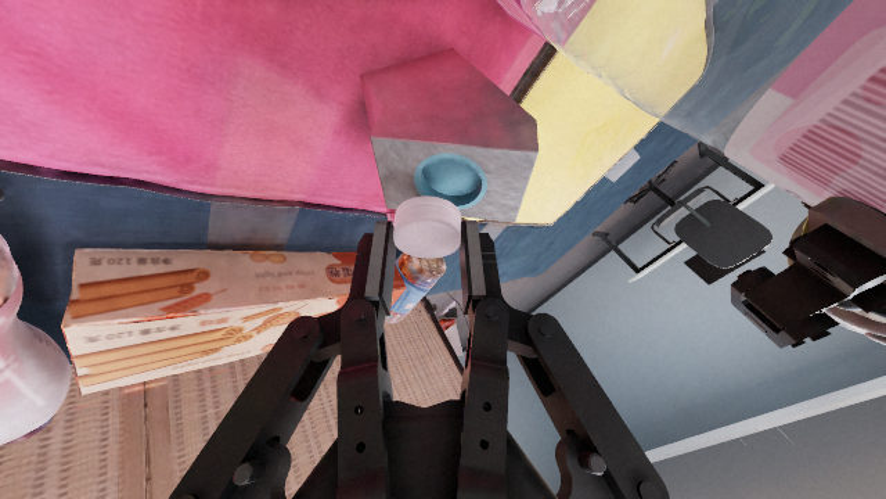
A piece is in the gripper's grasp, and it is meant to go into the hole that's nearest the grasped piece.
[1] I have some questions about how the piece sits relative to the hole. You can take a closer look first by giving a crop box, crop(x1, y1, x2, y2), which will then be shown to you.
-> crop(340, 70, 520, 250)
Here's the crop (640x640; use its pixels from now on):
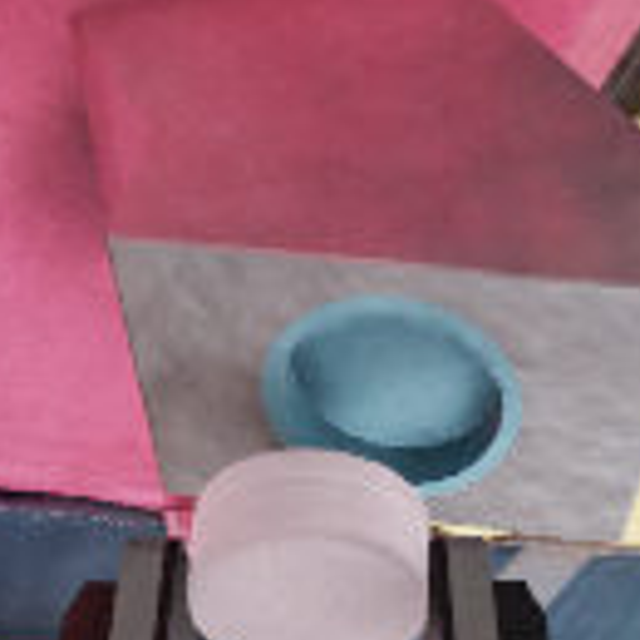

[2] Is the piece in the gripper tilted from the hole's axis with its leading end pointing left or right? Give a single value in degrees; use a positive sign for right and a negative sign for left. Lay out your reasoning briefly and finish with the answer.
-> Leading end at [312, 525]
10 mm back along its center line: [309, 586]
If it were straight, that would be at [299, 582]
The difference has a component of 10.7 px right
At about 7.46 px/mm, that's 10.7 / 7.46 = 1.4 mm
Its tail end leans asin(1.4 / 10) = 8° that way, so its leading end points left
So: -8

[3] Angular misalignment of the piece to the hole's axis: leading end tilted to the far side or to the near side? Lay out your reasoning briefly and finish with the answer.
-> Leading end at [312, 525]
10 mm back along its center line: [309, 586]
If it were straight, that would be at [299, 582]
The difference has a component of 2.4 px to the far side
At about 4.45 px/mm, that's 2.4 / 4.45 = 0.5 mm
Its tail end leans asin(0.5 / 10) = 3° that way, so its leading end points to the near side
So: near side

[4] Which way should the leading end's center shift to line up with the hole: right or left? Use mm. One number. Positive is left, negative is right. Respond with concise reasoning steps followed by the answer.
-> Leading end at [312, 525], hole at [389, 407]
Gap along the axis ≈ 23.3 mm
Pushed straight in, it lands at [338, 409]
Its miss has a component of 49.1 px left
Scale that way ≈ 6.61 px/mm
Offset = 49.1 / 6.61 = 7.4 mm
So: -7.4

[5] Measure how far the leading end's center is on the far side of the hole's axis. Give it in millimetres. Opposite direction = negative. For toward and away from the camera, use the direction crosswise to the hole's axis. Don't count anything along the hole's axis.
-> 2.7

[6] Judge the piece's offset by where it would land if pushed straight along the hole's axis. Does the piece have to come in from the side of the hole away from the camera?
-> Yes

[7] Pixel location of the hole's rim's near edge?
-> [411, 315]

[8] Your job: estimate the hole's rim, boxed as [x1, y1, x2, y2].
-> [279, 312, 502, 485]

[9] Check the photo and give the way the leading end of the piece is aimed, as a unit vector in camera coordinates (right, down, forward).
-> [0.01, -0.87, 0.50]

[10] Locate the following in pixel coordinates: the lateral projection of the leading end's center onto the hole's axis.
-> [367, 524]
